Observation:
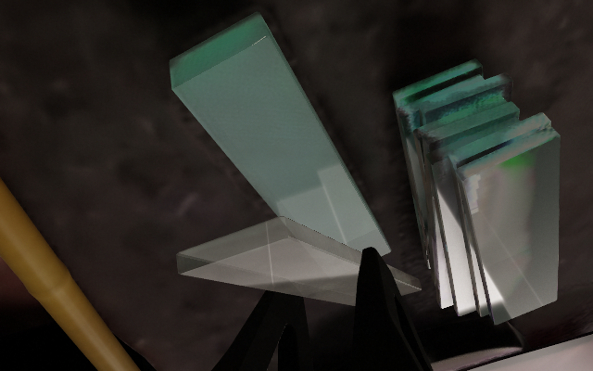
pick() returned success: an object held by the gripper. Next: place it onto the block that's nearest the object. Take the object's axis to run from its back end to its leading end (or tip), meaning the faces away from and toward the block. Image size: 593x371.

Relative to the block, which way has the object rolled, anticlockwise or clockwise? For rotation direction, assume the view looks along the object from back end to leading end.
anticlockwise

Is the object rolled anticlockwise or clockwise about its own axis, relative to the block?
anticlockwise

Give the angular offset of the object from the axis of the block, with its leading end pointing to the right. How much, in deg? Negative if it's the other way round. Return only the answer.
7

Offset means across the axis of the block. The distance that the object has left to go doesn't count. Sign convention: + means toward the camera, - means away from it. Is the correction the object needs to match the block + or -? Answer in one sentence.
The correction is +.

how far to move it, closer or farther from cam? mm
closer, 3.6 mm

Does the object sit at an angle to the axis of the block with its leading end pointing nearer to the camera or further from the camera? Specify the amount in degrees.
20 deg nearer

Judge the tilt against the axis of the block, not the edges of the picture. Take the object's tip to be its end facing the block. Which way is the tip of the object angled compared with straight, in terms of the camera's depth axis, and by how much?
Toward the camera, 20°

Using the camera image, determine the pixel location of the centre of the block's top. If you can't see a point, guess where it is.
[307, 189]

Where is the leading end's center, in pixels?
[332, 269]

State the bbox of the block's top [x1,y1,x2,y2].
[168, 32, 393, 280]

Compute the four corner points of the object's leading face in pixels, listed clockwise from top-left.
[174, 253], [282, 214], [419, 278], [355, 295]

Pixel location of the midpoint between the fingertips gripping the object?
[331, 272]

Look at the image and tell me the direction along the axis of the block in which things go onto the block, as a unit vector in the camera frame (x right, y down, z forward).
[-0.23, -0.70, 0.68]

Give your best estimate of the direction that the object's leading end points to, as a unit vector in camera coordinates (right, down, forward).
[-0.19, -0.91, 0.38]

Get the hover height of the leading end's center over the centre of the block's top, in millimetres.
32.0

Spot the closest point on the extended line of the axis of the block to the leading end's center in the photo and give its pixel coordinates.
[333, 262]

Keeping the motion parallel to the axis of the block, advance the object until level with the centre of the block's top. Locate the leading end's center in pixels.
[307, 196]
